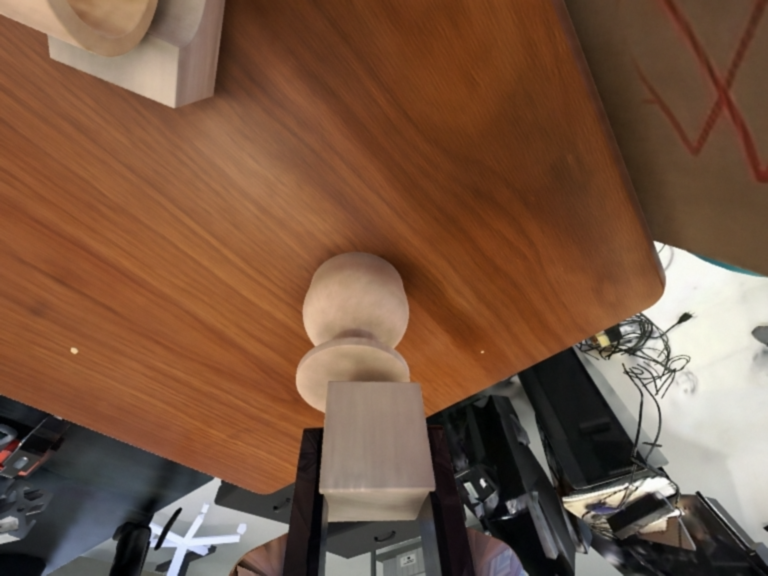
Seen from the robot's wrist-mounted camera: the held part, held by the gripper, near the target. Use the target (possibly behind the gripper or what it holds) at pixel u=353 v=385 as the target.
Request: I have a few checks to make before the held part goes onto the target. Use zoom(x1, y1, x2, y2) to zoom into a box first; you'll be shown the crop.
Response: zoom(200, 230, 510, 540)
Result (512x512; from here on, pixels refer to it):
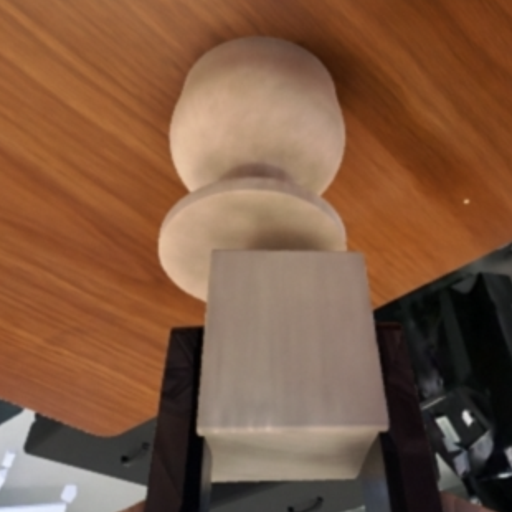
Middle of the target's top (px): (253, 256)
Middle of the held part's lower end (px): (281, 287)
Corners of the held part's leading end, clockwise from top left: (210, 246), (364, 250), (340, 320), (211, 318)
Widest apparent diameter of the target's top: 189 px
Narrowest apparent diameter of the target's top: 120 px
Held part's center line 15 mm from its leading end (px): (282, 364)
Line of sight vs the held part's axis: 62.1°
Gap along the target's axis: 9.4 mm
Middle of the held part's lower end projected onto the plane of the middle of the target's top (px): (281, 249)
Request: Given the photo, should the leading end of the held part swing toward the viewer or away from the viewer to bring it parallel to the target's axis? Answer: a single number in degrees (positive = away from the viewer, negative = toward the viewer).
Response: 7.0
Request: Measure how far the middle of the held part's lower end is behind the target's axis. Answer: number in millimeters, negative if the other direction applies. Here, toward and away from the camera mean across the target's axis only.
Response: -2.6
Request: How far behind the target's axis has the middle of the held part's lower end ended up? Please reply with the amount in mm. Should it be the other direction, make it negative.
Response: -2.6
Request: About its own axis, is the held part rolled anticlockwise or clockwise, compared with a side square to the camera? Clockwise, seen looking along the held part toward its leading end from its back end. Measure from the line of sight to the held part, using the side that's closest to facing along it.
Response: Clockwise
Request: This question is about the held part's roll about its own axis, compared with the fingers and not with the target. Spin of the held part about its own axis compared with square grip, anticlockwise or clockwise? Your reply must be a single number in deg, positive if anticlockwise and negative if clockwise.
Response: -3.0
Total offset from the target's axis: 6.6 mm
